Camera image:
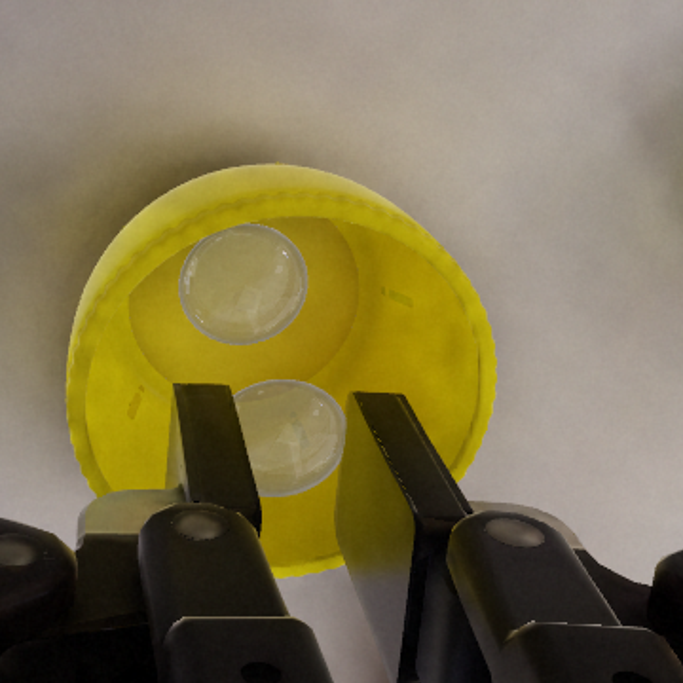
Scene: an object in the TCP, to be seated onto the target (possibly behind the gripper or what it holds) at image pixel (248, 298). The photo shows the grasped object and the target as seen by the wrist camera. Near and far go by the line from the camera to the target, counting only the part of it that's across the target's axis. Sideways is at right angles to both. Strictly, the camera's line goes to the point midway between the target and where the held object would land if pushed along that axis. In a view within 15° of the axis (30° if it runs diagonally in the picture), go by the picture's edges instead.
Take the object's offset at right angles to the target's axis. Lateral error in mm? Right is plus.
-2.9 mm
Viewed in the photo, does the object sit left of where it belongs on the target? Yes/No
Yes
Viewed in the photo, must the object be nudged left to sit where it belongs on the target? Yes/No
No
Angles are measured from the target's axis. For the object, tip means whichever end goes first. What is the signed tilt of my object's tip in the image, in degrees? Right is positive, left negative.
8°
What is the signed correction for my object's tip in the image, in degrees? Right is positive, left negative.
-8°
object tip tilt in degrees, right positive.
8
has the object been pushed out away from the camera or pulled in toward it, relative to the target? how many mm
pushed out away from the camera, 8.0 mm
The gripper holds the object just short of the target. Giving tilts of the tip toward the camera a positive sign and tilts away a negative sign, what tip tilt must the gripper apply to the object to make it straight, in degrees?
-13°
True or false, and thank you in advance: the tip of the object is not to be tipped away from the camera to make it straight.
False
